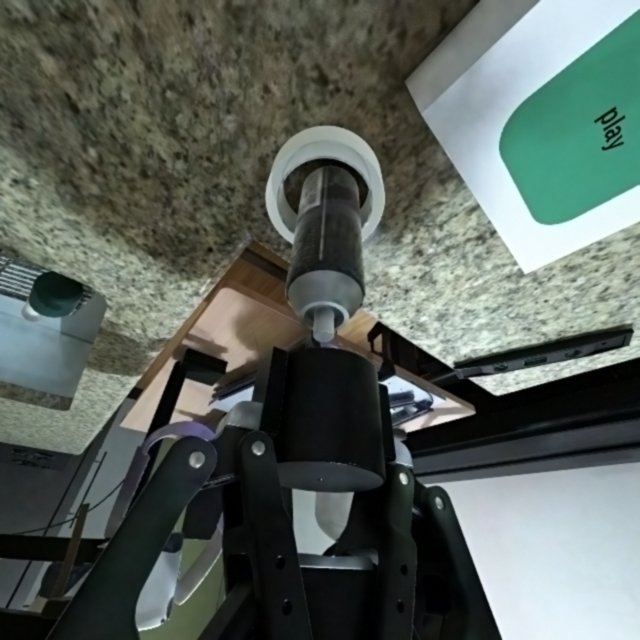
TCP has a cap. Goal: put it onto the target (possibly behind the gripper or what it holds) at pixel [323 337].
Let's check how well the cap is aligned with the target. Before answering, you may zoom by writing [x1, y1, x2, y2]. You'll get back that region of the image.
[230, 260, 450, 480]
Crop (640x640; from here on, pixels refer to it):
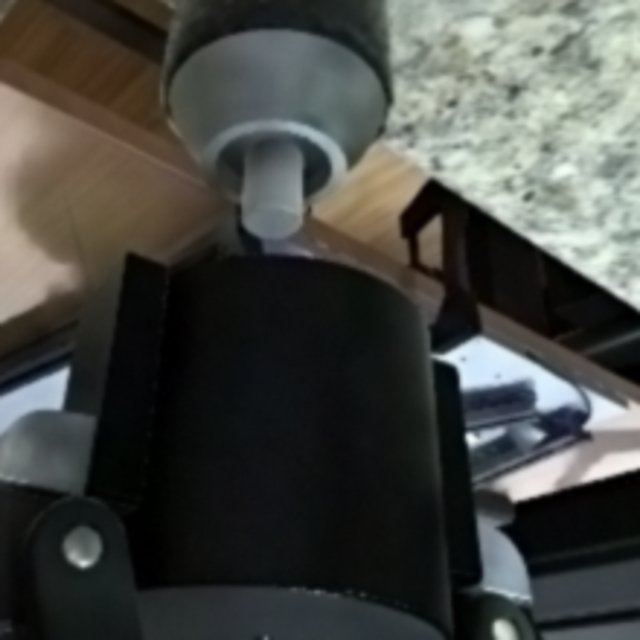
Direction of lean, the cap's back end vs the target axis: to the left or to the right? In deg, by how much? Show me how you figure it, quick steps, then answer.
Leading end at (279, 339)
30 mm back along its center line: (269, 515)
If it were straight, that would be at (272, 519)
The difference has a component of 2.6 px to the left
At about 6.64 px/mm, that's 2.6 / 6.64 = 0.4 mm
Its back end leans asin(0.4 / 30) = 1° that way, so its leading end points to the right
Answer: left, 1 deg
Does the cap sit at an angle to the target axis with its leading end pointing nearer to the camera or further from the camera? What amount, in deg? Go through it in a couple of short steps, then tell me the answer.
If it were straight, the cap would be seen about 63° from end-on
It's seen about 60° from end-on
Its back end leans 63 - 60 = 3° nearer to the camera, so its leading end points further from the camera
Answer: further, 3 deg
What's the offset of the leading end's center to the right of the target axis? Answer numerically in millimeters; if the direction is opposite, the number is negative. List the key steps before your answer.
Leading end at (279, 339), target at (271, 224)
Gap along the axis ≈ 25.9 mm
Pushed straight on, it lands at (283, 217)
Its miss has a component of 12.3 px to the right
Scale that way ≈ 5.15 px/mm
Offset = 12.3 / 5.15 = 2.4 mm
Answer: 2.4
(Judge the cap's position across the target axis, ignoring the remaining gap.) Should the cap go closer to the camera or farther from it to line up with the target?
Farther
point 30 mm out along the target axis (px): (264, 367)
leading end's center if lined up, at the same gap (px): (265, 345)
